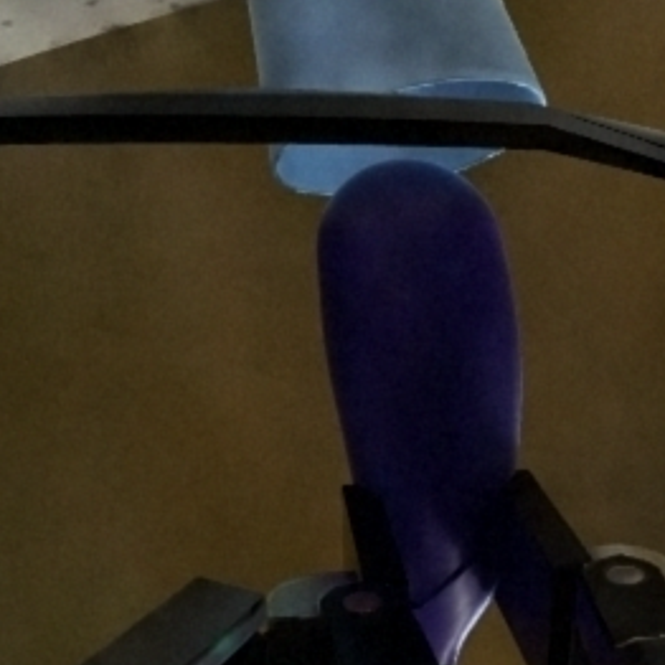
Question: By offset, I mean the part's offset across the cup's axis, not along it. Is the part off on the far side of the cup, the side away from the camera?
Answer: No
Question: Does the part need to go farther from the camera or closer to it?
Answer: Farther from the camera, by 8.0 mm.
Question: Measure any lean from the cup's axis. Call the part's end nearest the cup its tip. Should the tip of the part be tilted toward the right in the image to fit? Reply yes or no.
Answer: no
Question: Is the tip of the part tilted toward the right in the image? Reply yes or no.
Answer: yes
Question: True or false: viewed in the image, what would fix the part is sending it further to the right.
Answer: True
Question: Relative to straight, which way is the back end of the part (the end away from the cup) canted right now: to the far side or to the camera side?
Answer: Far side
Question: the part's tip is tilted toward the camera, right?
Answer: yes
